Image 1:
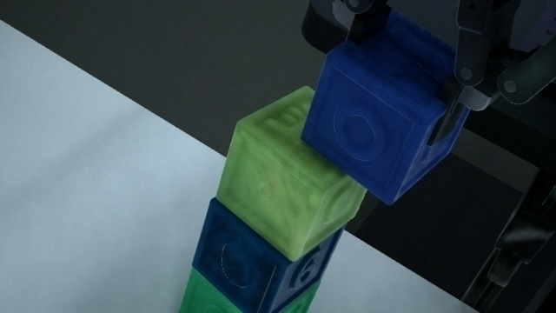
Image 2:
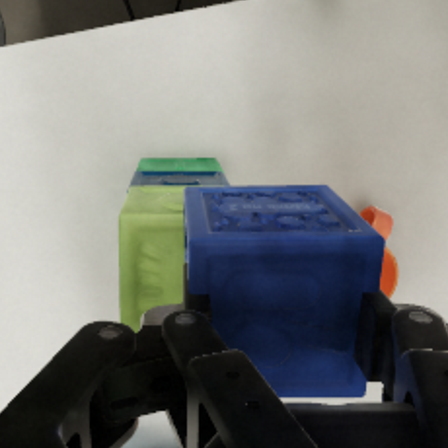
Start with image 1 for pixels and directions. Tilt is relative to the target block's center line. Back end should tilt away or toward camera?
away
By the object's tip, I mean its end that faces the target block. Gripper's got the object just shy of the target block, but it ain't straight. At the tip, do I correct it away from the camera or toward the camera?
Toward
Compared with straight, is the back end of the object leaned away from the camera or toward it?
Toward the camera
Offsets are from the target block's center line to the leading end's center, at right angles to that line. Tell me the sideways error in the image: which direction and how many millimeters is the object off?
Right, 29.4 mm
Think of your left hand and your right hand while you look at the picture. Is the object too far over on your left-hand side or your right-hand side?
It's too far over on the right-hand side.
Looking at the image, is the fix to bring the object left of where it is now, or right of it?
The fix is to bring it left.
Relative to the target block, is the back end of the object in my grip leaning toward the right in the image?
No
